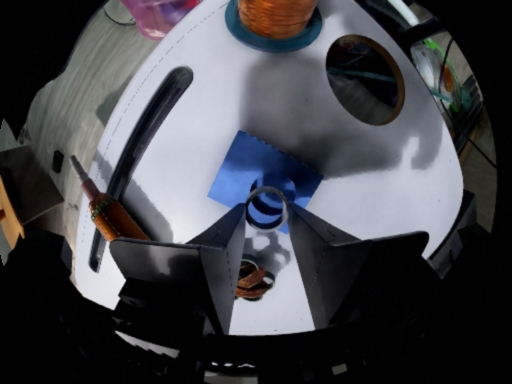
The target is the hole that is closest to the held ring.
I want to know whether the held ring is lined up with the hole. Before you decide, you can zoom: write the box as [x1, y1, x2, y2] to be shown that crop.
[220, 140, 330, 250]
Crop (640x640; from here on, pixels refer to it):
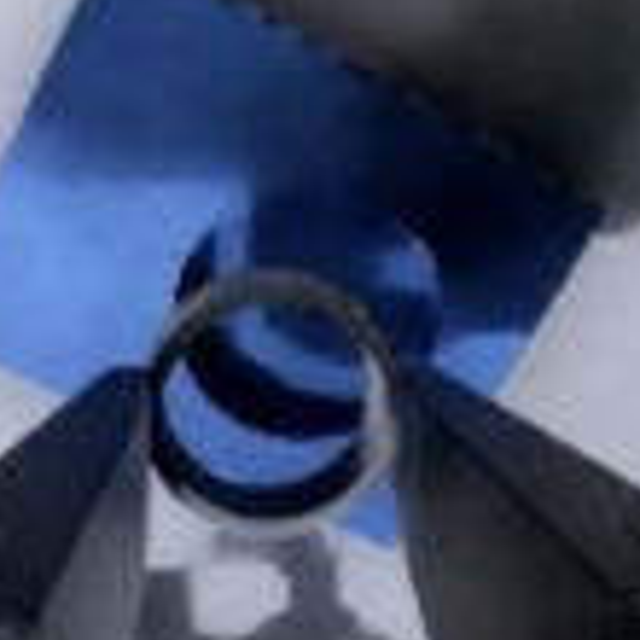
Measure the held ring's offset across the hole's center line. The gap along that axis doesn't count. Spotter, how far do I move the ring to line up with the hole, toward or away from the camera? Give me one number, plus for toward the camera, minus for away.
+4.5 mm
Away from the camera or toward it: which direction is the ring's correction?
Toward the camera.
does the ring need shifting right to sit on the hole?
yes
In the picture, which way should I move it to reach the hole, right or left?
right
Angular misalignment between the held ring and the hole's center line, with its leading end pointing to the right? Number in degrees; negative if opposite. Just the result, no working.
-3
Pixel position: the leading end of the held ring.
(266, 388)
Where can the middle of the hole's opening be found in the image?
(308, 318)
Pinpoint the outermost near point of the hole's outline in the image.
(284, 187)
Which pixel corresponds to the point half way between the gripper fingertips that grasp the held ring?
(252, 414)
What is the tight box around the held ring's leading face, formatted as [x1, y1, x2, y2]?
[143, 266, 387, 502]
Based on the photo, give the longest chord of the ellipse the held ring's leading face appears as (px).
245
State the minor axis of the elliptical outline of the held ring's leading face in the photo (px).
233
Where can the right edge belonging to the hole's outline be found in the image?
(439, 293)
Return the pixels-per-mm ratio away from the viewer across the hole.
8.1
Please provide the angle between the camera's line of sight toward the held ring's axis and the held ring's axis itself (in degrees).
17
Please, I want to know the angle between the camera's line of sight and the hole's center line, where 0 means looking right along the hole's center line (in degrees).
19
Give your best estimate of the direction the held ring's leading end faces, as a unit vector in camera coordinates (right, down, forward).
[-0.02, -0.20, 0.98]
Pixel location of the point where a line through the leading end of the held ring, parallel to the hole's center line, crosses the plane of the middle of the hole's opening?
(263, 363)
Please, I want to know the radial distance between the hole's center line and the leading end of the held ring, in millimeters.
7.6
